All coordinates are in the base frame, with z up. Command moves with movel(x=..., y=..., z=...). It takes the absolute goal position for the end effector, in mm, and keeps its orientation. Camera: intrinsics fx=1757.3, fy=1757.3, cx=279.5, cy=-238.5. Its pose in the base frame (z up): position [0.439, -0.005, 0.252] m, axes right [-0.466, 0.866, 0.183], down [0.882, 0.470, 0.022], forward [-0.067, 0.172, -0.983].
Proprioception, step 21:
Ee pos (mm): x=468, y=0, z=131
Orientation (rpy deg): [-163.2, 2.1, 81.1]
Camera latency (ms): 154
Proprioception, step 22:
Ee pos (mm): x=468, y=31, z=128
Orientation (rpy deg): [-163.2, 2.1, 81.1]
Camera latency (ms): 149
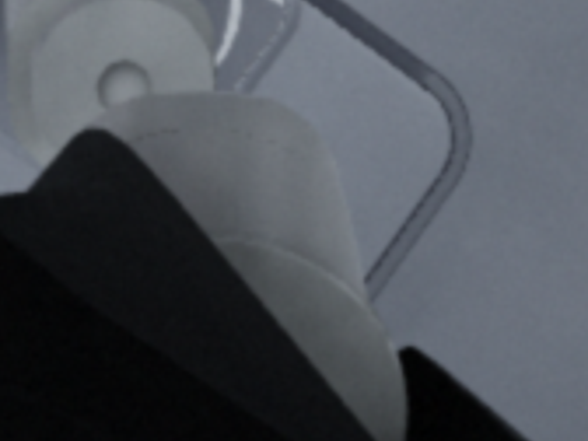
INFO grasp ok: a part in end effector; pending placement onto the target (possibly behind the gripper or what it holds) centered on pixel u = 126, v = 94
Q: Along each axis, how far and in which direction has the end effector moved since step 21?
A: x=0, y=31, z=-3

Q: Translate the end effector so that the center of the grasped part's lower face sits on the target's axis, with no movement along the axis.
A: movel(x=467, y=29, z=128)

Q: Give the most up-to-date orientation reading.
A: [-163.2, 2.1, 81.1]
